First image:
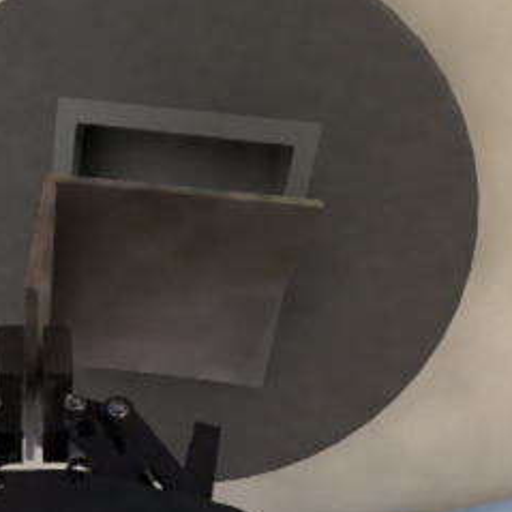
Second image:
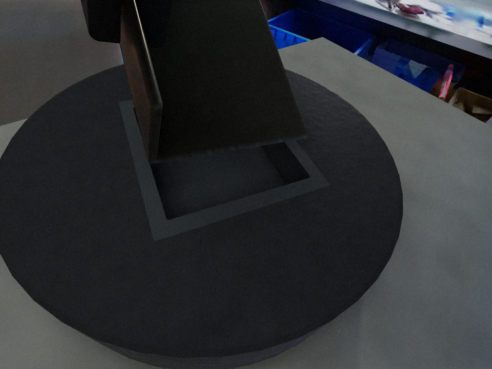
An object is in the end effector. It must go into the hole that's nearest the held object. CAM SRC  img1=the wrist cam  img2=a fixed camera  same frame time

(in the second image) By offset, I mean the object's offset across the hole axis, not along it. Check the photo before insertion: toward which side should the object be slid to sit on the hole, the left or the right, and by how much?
The right, 2 mm
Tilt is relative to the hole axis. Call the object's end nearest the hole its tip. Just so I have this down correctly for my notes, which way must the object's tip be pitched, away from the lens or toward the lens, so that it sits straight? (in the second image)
Toward
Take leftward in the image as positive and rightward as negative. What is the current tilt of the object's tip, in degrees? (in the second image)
13°
